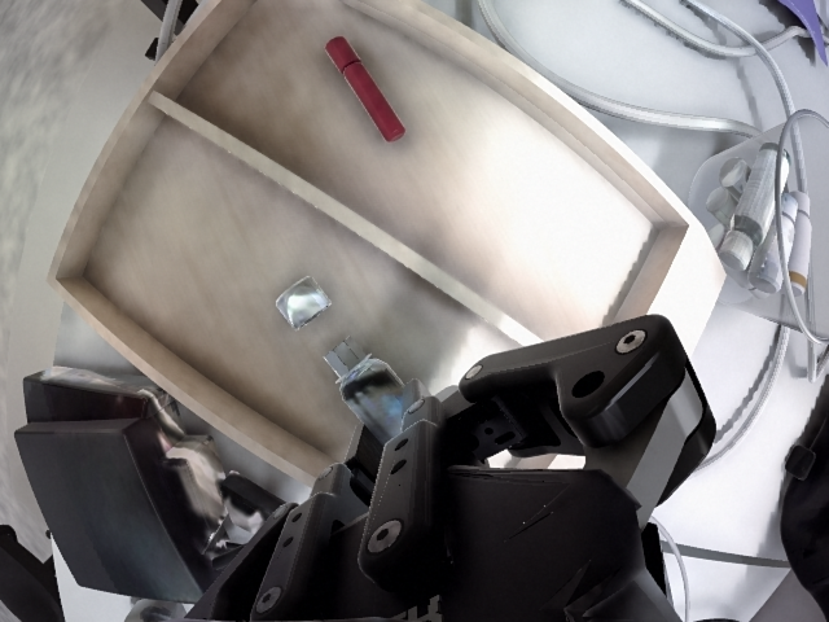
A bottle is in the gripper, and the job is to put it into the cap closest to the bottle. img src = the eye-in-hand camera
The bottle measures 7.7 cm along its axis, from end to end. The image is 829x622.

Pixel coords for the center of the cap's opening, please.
[313, 316]
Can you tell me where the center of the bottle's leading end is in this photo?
[336, 346]
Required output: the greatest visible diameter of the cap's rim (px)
39
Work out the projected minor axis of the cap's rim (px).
3
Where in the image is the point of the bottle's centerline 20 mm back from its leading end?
[370, 387]
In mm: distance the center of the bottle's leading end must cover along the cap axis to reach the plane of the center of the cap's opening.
14.2 mm
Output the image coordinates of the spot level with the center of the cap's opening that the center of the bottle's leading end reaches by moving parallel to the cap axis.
[313, 316]
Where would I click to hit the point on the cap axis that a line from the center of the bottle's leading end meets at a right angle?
[336, 346]
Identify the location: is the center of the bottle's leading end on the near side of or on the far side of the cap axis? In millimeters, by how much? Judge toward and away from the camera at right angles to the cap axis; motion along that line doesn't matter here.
Unclear from this view: somewhere between 22.0 mm to the near side and 8.0 mm to the far side. I'd look again from closer, or from another side.
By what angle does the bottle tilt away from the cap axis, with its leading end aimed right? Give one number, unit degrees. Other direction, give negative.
0
